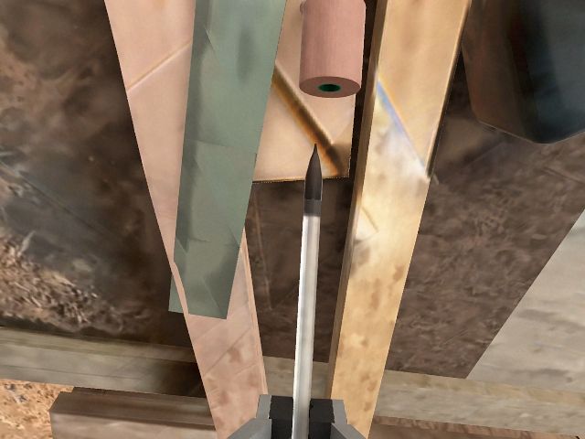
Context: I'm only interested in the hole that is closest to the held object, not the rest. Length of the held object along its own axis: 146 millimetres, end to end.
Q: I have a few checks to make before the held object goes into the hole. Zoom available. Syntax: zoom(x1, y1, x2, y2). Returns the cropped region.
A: zoom(240, 30, 430, 220)
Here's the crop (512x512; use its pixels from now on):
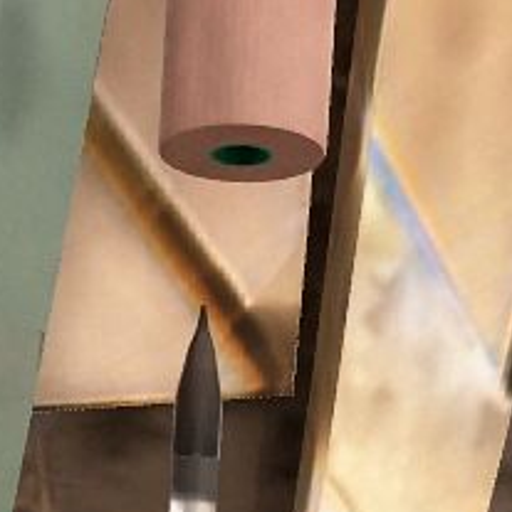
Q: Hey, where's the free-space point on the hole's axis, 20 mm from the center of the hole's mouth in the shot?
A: [233, 282]
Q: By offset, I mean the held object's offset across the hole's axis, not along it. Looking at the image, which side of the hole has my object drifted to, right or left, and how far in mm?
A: Left, 4.5 mm
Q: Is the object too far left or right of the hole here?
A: left
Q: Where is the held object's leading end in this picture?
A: [203, 305]
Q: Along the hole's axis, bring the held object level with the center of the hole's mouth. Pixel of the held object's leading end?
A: [212, 162]
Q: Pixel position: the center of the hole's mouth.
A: [241, 155]
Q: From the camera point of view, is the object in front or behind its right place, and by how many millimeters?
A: Behind, 3.4 mm
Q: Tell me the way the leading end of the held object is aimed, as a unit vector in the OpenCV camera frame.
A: [0.06, -1.00, 0.04]
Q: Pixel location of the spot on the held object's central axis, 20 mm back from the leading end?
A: [197, 428]
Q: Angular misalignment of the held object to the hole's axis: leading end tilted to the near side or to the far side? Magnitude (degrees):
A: 3° to the far side
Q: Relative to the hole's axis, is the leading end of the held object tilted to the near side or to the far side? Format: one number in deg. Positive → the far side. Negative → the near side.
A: 3
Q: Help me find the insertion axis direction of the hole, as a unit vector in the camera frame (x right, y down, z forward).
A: [0.06, -1.00, -0.01]
